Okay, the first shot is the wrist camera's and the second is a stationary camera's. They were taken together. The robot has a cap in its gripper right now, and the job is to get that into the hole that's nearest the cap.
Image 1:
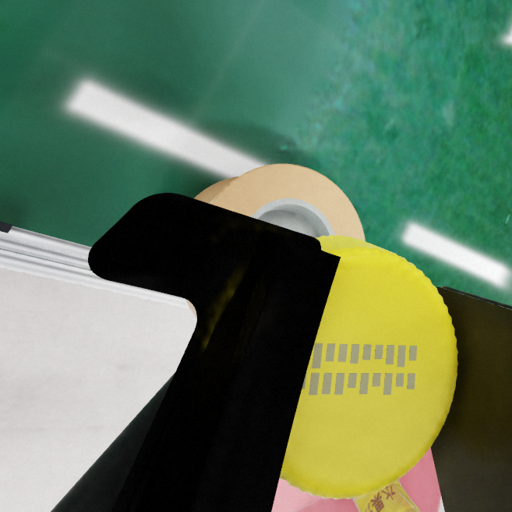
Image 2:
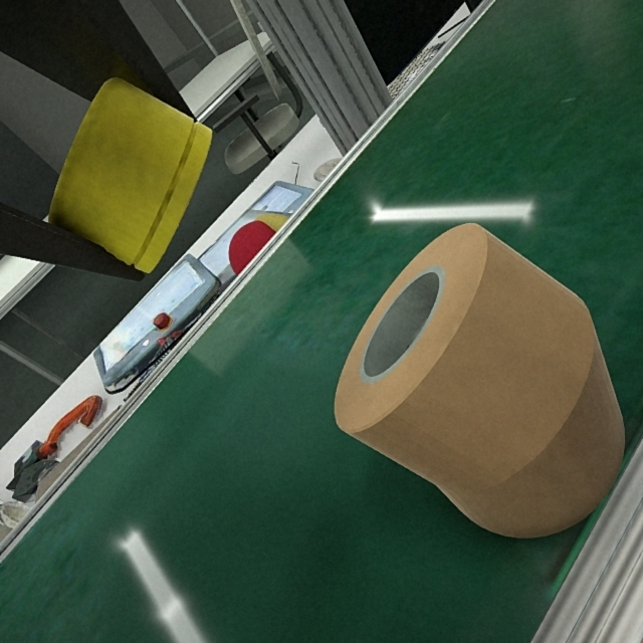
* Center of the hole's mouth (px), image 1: [291, 250]
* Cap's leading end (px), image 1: [330, 322]
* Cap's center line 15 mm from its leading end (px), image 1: [352, 355]
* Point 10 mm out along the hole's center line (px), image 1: [301, 247]
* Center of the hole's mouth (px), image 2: [399, 323]
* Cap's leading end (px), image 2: [178, 202]
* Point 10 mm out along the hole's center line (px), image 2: [369, 304]
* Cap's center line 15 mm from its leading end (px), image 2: [103, 165]
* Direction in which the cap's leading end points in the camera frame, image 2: [0.82, 0.35, 0.45]
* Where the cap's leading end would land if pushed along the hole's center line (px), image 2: [417, 355]
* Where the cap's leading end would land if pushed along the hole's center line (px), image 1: [243, 309]
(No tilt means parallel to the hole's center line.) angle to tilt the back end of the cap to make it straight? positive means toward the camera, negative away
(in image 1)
-15.9°
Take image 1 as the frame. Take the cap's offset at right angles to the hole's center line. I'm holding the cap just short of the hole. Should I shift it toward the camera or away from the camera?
I should shift it away from the camera.
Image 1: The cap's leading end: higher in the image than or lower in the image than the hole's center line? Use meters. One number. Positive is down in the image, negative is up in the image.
0.0174
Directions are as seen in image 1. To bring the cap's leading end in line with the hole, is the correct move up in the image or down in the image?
Up
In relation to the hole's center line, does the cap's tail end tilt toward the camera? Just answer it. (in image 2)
Yes
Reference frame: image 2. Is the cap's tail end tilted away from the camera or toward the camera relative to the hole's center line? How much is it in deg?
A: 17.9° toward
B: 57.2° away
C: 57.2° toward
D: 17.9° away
A
